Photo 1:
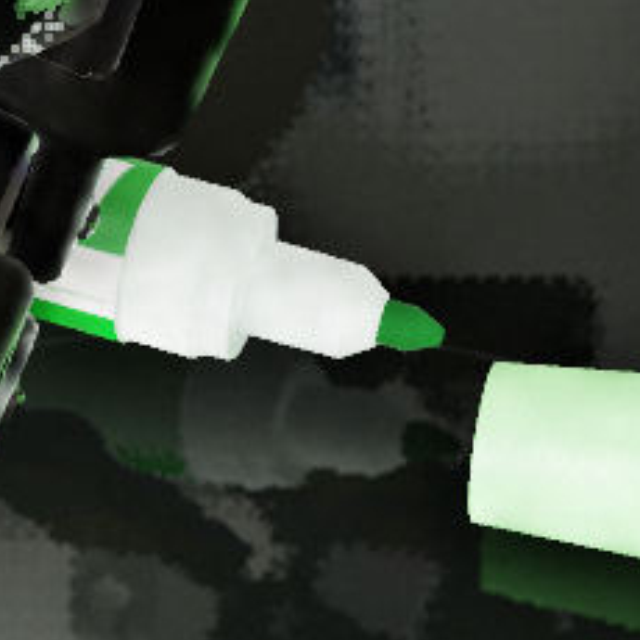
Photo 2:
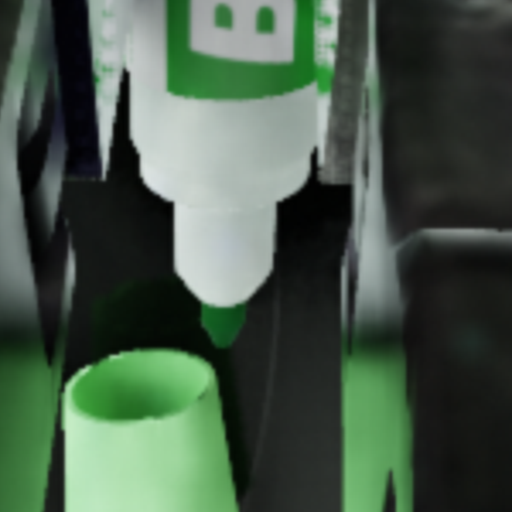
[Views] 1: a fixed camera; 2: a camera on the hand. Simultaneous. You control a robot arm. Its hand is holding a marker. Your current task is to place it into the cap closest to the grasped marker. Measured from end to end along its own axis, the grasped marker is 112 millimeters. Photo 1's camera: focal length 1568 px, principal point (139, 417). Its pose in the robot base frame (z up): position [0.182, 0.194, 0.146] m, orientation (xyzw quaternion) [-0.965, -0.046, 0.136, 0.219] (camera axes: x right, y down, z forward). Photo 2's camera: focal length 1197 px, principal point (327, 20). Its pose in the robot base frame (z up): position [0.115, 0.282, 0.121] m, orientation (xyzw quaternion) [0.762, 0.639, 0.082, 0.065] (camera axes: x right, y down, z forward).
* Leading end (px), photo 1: (442, 337)
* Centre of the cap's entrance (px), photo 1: (484, 442)
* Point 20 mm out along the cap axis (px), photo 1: (279, 412)
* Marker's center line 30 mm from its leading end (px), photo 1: (148, 256)
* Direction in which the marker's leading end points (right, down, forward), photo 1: [0.93, 0.28, -0.22]
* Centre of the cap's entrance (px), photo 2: (140, 384)
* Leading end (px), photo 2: (223, 343)
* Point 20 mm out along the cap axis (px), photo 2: (123, 196)
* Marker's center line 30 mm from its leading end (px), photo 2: (226, 59)
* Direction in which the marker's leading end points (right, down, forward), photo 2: [-0.04, 0.93, 0.35]
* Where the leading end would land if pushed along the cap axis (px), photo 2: (226, 394)
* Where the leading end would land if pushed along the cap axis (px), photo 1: (499, 344)
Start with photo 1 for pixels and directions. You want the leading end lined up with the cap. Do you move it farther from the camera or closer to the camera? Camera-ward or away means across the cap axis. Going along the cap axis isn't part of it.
Closer
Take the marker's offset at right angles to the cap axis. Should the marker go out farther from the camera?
No
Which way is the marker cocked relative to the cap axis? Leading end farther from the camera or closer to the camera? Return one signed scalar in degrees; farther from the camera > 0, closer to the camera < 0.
6
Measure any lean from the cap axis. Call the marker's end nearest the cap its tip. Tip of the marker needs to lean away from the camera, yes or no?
No
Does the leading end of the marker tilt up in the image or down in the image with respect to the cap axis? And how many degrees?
Down, 8°
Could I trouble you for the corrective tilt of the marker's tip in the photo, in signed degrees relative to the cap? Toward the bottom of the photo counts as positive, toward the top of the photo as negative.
-8°
